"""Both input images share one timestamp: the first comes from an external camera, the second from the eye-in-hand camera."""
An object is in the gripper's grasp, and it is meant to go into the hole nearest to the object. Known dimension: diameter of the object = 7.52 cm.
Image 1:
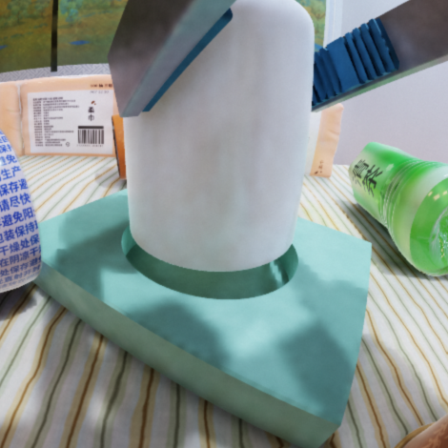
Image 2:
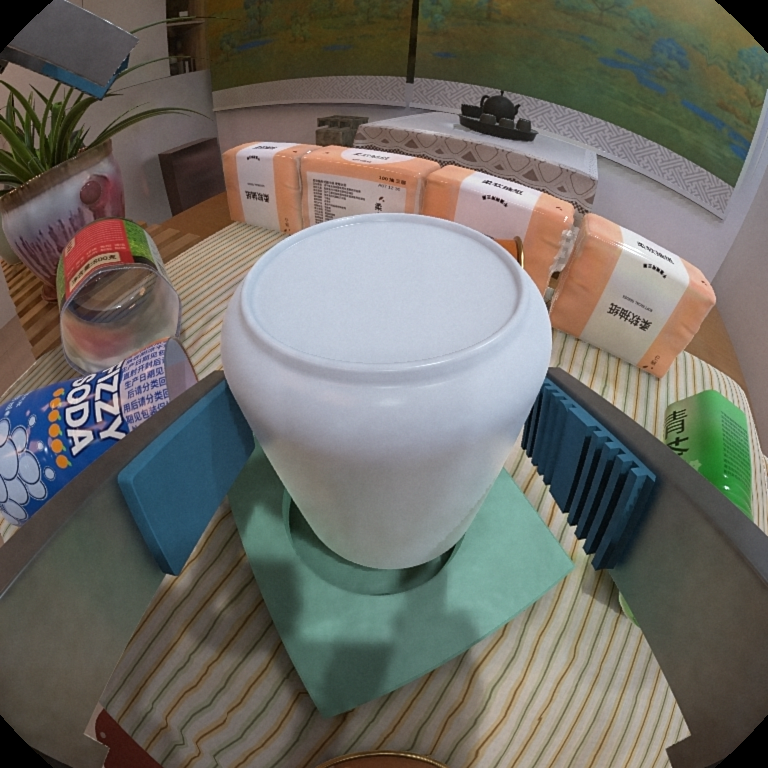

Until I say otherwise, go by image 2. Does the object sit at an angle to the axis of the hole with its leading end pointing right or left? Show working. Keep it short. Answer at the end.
Leading end at x=390, y=480
50 mm back along its center line: x=388, y=408
If it were straight, that would be at x=401, y=410
The difference has a component of 13.9 px left
At about 3.4 px/mm, that's 13.9 / 3.4 = 4.1 mm
Its rear end leans asin(4.1 / 50) = 5° that way, so its leading end points right
=> right
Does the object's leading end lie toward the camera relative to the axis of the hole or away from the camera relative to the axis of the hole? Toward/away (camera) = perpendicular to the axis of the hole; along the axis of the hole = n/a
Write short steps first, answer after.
Image 2: leading end at x=390, y=480, hole at x=376, y=502
Image 1: leading end at x=212, y=223, hole at x=211, y=240
Let g be the gap along the axis, d the offset away from image 2's camera, and s the offset to the right in image 2
s ≈ 4.4 mm
In image 2 it looks 9.6 mm out along the axis: 0.35 g + 0.94 d - 0.04 s = 9.6
In image 1 it looks 8.1 mm out along the axis: 0.87 g + 0.42 d + 0.24 s = 8.1
Solving: g = 3.7 mm, d = 9.0 mm
=> away
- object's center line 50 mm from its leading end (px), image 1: x=216, y=113
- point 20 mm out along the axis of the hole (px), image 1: x=217, y=198
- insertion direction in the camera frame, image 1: [-0.06, 0.88, 0.48]
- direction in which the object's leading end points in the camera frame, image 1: [0.02, 0.87, 0.50]
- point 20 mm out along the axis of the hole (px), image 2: x=378, y=482
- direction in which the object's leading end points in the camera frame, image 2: [0.03, 0.65, 0.76]
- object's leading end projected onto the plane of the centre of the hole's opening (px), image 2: x=389, y=483
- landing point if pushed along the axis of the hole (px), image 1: x=211, y=230
